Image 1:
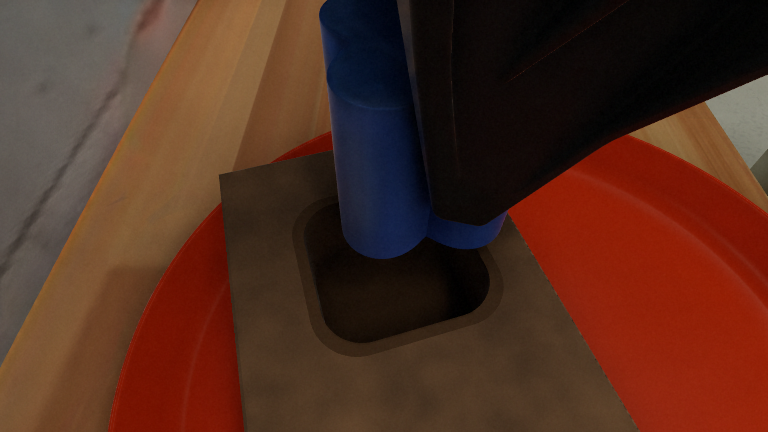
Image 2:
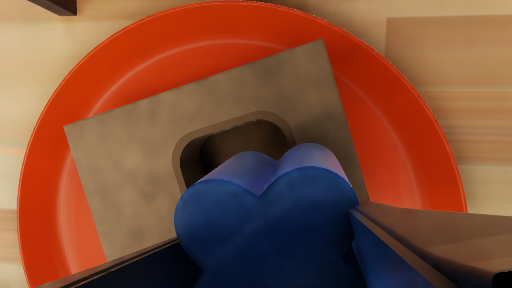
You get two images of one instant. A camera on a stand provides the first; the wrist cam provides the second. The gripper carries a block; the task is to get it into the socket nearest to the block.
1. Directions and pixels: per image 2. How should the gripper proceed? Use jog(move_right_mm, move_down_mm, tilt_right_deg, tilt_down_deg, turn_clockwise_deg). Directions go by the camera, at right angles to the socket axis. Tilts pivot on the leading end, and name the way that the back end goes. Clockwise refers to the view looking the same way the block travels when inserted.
jog(-14.4, -5.3, 0, -2, -9)
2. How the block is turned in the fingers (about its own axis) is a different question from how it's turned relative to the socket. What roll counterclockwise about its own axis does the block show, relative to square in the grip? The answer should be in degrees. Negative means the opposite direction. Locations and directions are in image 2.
-6
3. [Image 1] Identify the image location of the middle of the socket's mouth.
(392, 254)
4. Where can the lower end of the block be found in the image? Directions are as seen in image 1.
(414, 190)
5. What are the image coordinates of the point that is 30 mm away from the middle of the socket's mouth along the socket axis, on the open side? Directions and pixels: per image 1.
(392, 158)
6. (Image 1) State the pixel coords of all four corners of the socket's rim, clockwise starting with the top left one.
(297, 212), (440, 178), (504, 303), (330, 354)
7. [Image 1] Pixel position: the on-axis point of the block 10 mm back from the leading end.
(417, 160)
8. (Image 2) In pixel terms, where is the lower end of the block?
(283, 204)
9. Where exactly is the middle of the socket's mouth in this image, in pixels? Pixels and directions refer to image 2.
(240, 182)
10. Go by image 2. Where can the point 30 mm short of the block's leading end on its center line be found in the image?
(274, 244)
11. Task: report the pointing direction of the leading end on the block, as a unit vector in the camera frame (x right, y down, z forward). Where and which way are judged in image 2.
[0.15, -0.11, 0.98]
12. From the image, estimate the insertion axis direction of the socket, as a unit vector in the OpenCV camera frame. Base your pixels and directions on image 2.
[0.15, -0.08, 0.99]
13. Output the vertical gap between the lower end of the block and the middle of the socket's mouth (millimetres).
5 mm
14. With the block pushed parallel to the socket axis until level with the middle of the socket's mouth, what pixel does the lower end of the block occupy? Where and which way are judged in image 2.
(284, 200)
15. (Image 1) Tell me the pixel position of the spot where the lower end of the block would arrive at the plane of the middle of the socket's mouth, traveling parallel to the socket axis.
(414, 204)
